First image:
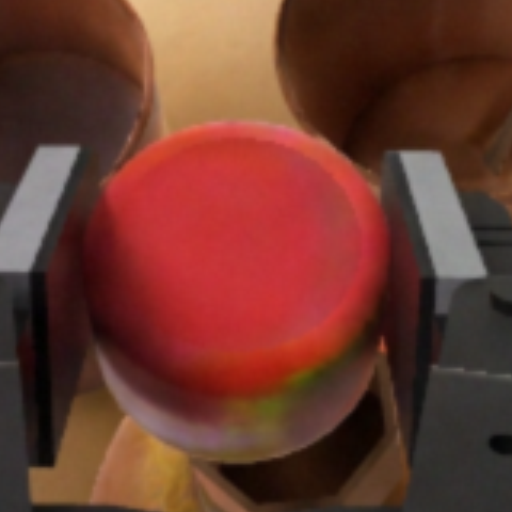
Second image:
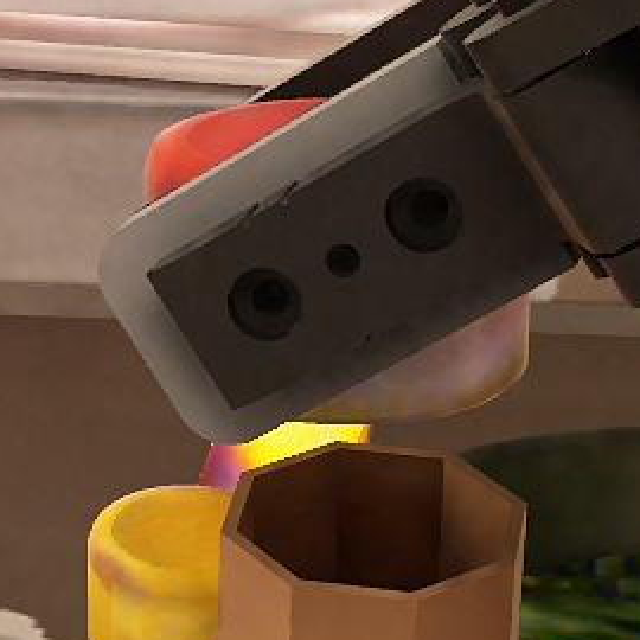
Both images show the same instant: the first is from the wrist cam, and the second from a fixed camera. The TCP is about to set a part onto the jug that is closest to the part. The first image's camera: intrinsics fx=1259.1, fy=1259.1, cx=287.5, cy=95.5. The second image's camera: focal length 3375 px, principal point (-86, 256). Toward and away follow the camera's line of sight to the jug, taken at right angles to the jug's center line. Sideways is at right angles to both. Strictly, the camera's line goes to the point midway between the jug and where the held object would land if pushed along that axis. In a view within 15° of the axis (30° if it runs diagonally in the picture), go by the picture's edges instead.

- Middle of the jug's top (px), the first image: (289, 407)
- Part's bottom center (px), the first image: (238, 328)
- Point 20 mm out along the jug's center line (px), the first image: (266, 348)
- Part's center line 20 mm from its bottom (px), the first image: (238, 247)
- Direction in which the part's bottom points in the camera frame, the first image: [-0.03, 0.61, 0.79]
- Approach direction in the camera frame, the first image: [0.14, 0.56, 0.81]
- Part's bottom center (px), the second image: (333, 364)
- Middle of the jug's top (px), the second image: (375, 516)
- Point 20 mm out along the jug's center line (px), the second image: (382, 335)
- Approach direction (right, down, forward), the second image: [0.03, 0.89, 0.46]
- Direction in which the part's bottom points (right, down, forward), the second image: [0.02, 0.96, 0.29]
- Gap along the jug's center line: 18.3 mm
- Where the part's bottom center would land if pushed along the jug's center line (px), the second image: (328, 530)
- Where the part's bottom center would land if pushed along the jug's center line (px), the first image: (261, 383)
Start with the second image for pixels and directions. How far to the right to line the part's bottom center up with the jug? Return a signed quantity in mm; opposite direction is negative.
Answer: 4.4
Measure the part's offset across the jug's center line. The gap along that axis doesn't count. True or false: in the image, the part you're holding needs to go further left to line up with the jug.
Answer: False
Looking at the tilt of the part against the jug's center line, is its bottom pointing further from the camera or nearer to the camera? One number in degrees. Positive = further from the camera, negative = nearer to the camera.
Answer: -10
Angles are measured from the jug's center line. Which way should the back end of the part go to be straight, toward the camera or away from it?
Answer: Toward the camera, by 10°.
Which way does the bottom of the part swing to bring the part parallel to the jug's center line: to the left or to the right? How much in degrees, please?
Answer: Left, 1°
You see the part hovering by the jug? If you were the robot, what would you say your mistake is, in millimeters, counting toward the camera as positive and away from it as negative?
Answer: +3.0 mm
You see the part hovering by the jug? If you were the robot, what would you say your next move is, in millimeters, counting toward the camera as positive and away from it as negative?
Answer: -3.0 mm
